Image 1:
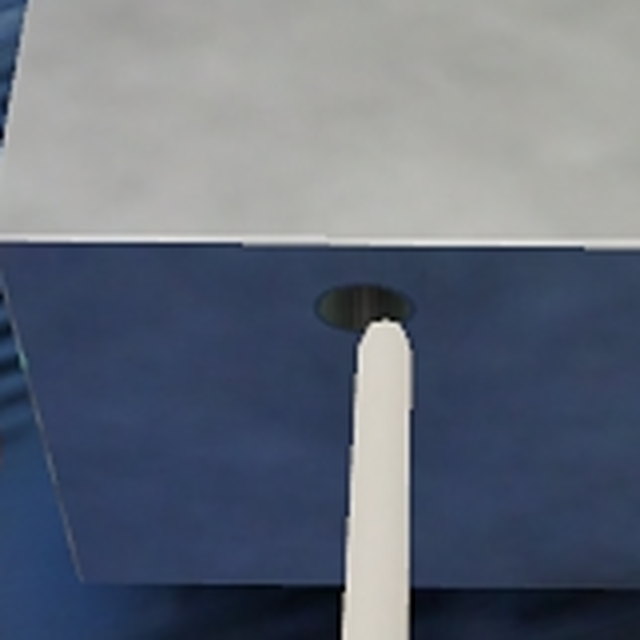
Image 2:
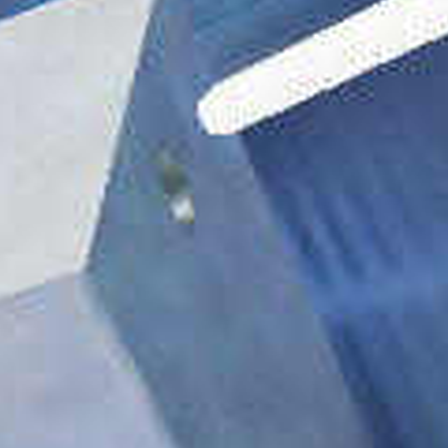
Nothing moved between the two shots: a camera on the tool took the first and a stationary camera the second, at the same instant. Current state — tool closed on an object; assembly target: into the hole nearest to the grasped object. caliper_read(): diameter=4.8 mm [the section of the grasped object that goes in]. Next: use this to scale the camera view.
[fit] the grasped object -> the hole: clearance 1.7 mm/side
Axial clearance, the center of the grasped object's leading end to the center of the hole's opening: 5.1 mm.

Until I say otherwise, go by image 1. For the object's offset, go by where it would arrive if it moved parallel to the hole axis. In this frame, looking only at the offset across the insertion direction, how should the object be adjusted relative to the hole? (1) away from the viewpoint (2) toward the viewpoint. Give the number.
1
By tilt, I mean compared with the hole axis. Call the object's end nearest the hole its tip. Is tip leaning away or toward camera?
away
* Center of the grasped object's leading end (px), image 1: [385, 331]
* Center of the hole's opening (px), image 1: [364, 308]
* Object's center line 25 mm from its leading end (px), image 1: [376, 604]
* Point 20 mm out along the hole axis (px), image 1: [358, 523]
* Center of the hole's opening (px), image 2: [176, 190]
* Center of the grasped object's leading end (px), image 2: [205, 118]
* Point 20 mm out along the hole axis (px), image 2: [374, 121]
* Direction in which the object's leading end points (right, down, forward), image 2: [-0.84, 0.36, 0.40]
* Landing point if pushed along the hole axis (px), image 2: [157, 135]
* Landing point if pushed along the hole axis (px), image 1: [386, 280]
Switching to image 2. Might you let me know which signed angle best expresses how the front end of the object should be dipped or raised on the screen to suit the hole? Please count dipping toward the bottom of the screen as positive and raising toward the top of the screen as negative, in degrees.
-6°
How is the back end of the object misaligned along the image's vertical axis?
Tilted up
